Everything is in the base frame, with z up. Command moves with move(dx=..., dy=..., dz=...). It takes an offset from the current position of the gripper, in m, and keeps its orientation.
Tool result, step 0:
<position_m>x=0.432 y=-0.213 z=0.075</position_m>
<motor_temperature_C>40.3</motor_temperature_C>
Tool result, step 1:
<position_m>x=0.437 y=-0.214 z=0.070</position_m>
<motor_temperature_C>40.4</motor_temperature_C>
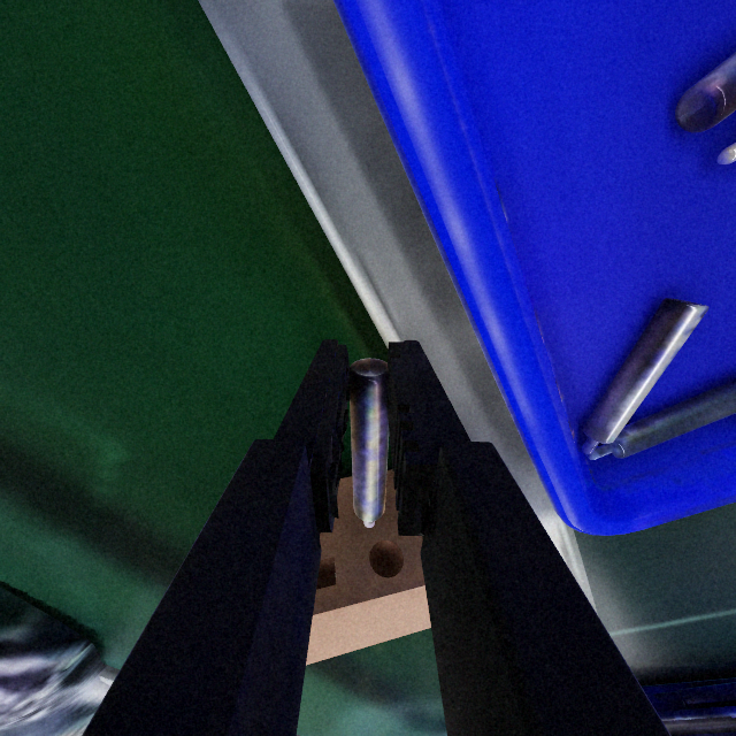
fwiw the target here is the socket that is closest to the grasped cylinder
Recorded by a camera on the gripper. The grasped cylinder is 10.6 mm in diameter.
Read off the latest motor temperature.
40.4 C
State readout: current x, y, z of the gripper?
x=0.437 y=-0.214 z=0.070
